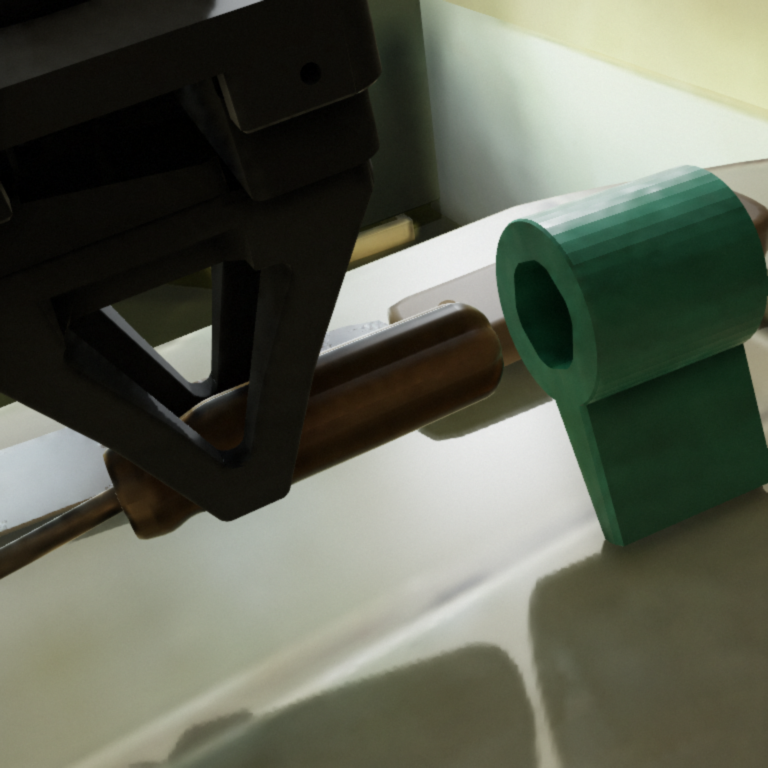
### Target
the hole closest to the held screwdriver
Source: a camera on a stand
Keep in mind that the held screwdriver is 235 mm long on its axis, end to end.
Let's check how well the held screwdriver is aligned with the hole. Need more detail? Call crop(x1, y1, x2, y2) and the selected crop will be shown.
crop(260, 100, 680, 520)
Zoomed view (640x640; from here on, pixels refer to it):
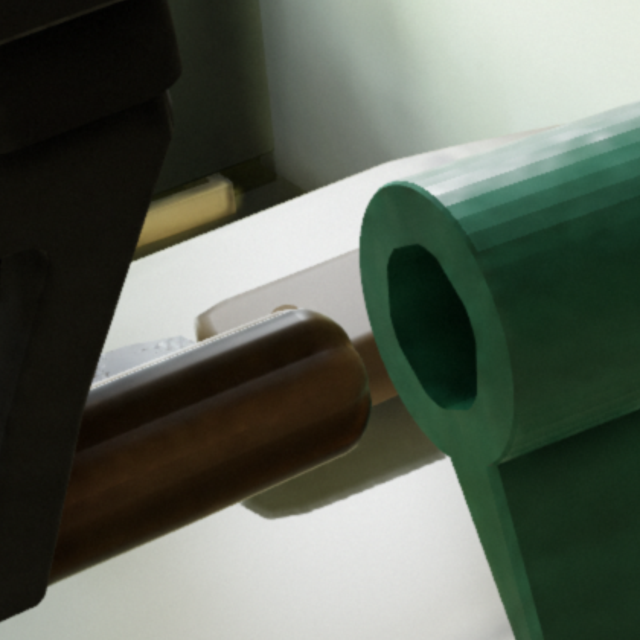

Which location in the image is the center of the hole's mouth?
(430, 328)

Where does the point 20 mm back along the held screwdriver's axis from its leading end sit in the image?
(229, 419)

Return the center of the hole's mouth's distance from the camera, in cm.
20.7 cm

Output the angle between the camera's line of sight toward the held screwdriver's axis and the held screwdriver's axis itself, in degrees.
72

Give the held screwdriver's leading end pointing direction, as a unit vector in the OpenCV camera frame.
[0.89, -0.41, 0.19]

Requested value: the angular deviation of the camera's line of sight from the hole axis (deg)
66

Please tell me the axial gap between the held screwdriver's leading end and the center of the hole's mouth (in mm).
10

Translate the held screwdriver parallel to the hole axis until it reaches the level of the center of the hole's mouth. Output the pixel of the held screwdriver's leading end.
(419, 337)

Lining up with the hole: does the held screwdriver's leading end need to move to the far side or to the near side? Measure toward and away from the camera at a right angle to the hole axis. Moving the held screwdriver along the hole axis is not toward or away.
near side

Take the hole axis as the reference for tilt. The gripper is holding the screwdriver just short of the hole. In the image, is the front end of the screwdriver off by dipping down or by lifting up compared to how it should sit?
up

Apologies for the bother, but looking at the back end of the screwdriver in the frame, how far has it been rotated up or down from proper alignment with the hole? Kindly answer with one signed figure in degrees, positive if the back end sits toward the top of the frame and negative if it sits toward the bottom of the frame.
-5°

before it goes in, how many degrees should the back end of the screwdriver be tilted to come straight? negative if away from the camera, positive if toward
+3°

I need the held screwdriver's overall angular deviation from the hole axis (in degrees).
6
